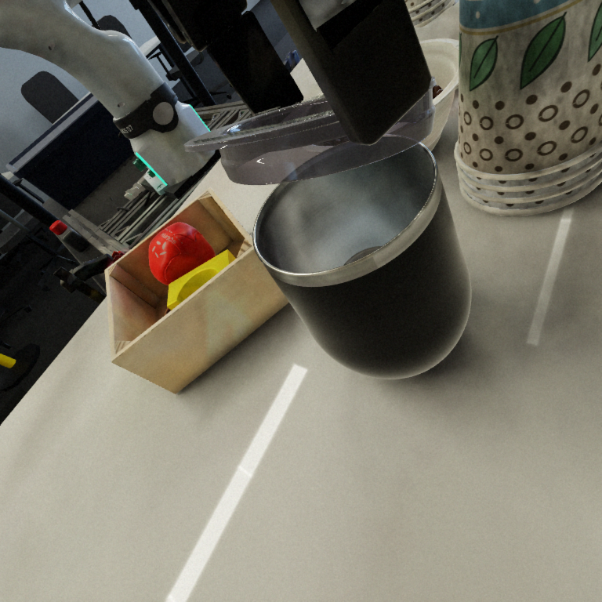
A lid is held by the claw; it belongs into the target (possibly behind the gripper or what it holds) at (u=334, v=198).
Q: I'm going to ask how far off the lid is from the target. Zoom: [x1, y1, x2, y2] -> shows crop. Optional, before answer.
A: [170, 20, 500, 350]
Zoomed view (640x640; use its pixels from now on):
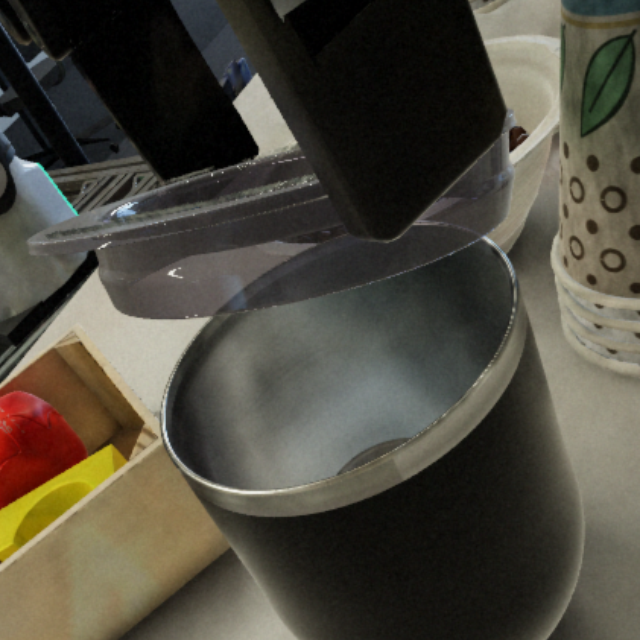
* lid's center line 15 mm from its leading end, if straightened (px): (264, 178)
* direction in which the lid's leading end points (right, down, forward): [0.22, 0.81, 0.54]
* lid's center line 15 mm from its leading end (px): (283, 164)

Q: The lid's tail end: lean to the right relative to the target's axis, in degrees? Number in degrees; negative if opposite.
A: +16

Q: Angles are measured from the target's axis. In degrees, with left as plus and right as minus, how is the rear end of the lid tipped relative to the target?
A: -16°

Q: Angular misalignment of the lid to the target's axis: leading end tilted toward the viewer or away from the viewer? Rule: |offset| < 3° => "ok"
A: toward

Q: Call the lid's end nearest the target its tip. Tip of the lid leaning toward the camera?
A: Yes
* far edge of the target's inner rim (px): (283, 265)
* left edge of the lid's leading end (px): (110, 300)

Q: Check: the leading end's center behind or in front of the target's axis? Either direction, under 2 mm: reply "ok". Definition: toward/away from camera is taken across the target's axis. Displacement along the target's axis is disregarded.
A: ok

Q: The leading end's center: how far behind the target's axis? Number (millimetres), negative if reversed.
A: +0.6
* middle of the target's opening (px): (319, 344)
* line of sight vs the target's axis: 56°
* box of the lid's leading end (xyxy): [113, 201, 508, 321]
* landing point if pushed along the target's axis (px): (335, 334)
